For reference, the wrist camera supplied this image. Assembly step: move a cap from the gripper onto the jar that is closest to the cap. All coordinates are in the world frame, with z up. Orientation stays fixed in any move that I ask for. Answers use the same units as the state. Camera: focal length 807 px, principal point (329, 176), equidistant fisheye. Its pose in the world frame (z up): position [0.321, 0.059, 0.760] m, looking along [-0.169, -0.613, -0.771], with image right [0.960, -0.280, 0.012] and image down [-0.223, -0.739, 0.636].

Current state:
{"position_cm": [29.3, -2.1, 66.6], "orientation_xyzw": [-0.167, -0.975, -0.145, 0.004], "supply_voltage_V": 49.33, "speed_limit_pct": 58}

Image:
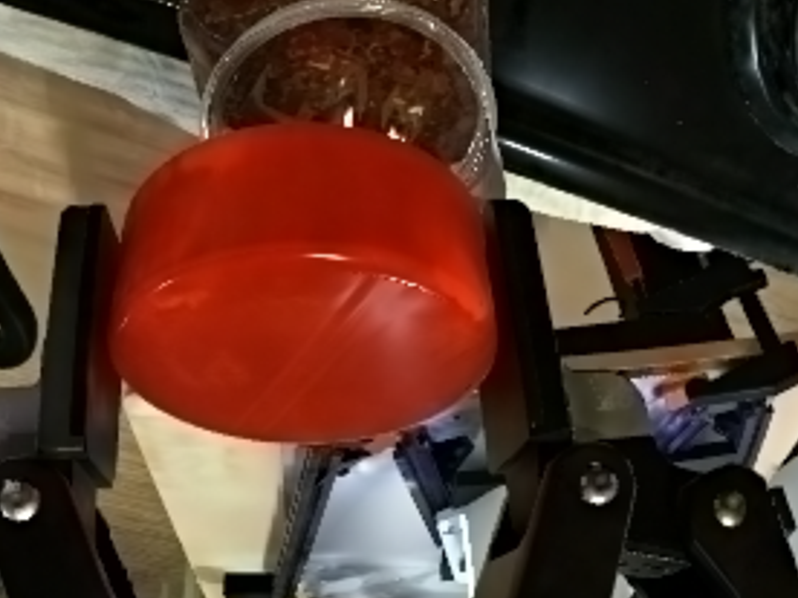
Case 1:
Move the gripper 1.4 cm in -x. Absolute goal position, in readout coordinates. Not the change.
[27.9, -2.1, 66.6]

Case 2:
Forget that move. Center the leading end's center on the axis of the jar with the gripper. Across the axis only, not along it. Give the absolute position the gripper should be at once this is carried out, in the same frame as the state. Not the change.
[30.1, -2.2, 66.6]

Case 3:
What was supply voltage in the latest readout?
49.33 V
